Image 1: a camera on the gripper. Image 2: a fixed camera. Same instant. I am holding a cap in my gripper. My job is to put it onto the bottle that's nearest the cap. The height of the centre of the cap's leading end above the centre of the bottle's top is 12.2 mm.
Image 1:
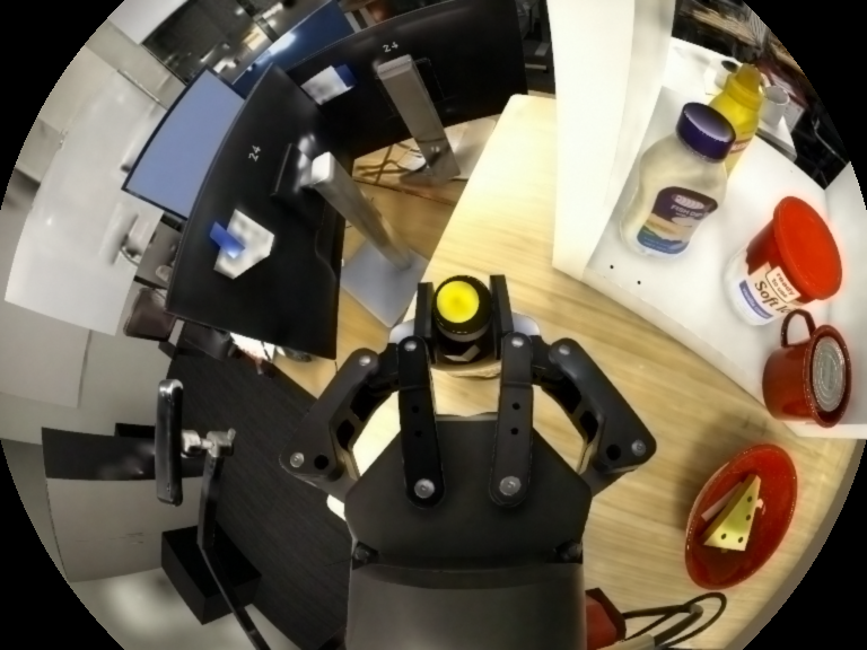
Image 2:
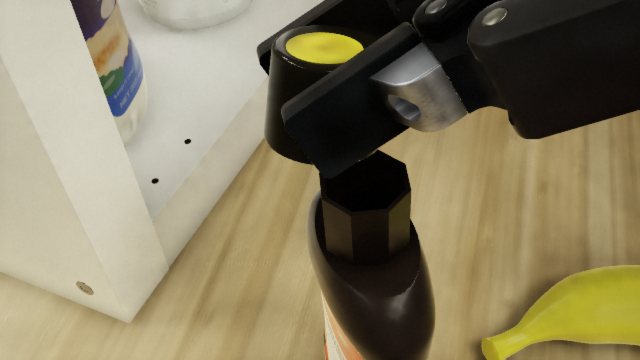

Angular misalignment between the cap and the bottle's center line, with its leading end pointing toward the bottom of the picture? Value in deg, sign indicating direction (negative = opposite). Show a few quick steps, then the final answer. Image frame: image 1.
Leading end at (463, 312)
20 mm back along its center line: (462, 306)
If it were straight, that would be at (454, 300)
The difference has a component of 6.1 px toward the bottom of the picture
At about 1.97 px/mm, that's 6.1 / 1.97 = 3.1 mm
Its back end leans asin(3.1 / 20) = 9° that way, so its leading end points toward the top of the picture
So: -9
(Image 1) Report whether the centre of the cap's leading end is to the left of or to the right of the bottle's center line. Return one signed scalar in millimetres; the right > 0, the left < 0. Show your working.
Leading end at (463, 312), bottle at (454, 334)
Gap along the axis ≈ 12.2 mm
Pushed straight on, it lands at (467, 317)
Its miss has a component of 14.0 px to the right
Scale that way ≈ 1.69 px/mm
Offset = 14.0 / 1.69 = 8.3 mm
So: 8.3
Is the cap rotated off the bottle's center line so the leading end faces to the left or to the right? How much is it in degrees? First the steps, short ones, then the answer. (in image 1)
Leading end at (463, 312)
20 mm back along its center line: (462, 306)
If it were straight, that would be at (454, 300)
The difference has a component of 7.8 px to the right
At about 2.03 px/mm, that's 7.8 / 2.03 = 3.8 mm
Its back end leans asin(3.8 / 20) = 11° that way, so its leading end points to the left
So: 11° left
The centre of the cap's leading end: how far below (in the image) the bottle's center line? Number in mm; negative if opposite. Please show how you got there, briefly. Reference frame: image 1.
Leading end at (463, 312), bottle at (454, 334)
Gap along the axis ≈ 12.2 mm
Pushed straight on, it lands at (467, 317)
Its miss has a component of 15.8 px toward the top of the picture
Scale that way ≈ 1.68 px/mm
Offset = 15.8 / 1.68 = 9.4 mm
So: -9.4
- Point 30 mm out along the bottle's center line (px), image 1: (439, 321)
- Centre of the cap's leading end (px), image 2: (322, 135)
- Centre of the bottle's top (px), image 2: (364, 181)
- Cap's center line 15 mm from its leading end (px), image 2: (325, 85)
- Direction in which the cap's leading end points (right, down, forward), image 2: [-0.05, 0.83, 0.55]
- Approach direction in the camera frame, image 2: [0.07, 0.69, 0.72]
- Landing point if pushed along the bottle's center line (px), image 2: (325, 166)
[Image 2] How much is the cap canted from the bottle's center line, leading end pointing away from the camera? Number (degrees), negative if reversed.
-13
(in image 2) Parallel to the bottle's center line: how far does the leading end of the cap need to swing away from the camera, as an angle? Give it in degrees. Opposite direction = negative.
13
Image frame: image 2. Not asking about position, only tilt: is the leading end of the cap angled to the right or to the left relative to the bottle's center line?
Left
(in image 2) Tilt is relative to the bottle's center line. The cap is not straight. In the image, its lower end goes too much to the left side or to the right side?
left
